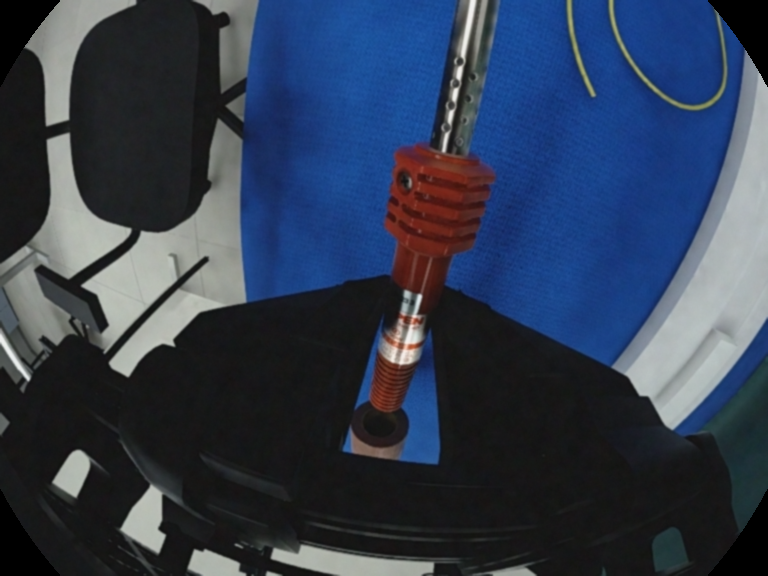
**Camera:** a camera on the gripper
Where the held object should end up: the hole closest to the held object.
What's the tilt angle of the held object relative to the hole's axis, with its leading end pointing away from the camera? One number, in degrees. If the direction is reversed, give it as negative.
+5

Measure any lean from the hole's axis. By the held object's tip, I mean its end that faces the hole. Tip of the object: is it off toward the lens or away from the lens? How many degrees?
Away from the lens, 5°

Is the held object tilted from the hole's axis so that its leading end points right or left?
Left
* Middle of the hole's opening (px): (379, 422)
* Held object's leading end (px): (386, 397)
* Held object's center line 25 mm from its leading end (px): (394, 367)
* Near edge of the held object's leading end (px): (384, 412)
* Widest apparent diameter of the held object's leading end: 35 px
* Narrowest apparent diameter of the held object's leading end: 29 px
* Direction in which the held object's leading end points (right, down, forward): [-0.13, 0.77, 0.62]
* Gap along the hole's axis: 24 mm
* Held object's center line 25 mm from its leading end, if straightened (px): (390, 363)
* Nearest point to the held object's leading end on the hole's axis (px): (382, 396)
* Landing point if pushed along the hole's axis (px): (383, 422)
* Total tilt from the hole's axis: 7 deg
